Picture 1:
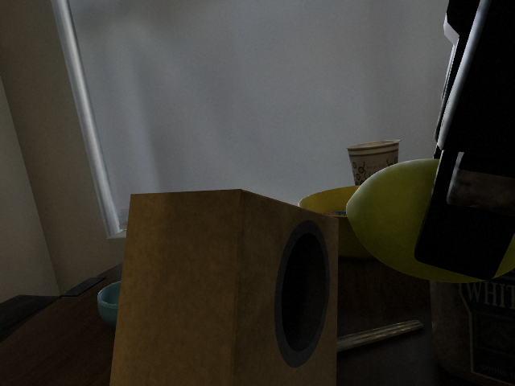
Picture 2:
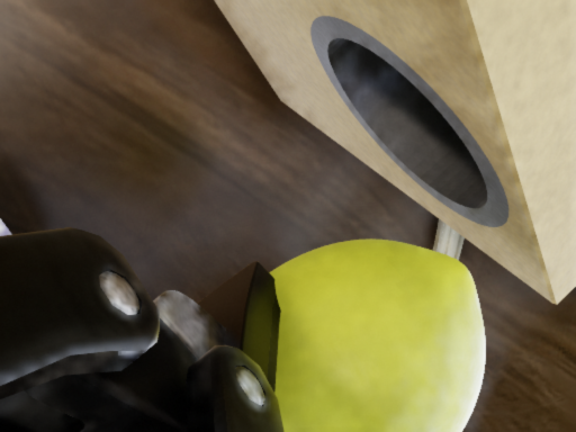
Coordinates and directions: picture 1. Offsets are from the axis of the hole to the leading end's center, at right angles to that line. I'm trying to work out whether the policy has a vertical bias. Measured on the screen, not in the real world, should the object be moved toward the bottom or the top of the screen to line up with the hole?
Bottom
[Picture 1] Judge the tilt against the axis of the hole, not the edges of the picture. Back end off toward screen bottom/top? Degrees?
Toward screen bottom, 8°
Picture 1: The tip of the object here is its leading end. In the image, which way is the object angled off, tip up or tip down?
Tip up
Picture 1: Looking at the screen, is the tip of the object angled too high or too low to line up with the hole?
Too high
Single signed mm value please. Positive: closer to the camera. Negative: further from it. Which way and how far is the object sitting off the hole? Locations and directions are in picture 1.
-0.9
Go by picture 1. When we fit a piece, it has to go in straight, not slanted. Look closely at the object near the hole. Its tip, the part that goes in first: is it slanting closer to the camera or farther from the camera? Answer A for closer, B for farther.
A
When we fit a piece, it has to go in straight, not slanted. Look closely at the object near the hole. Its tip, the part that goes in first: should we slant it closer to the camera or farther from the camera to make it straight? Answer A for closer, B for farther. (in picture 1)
B
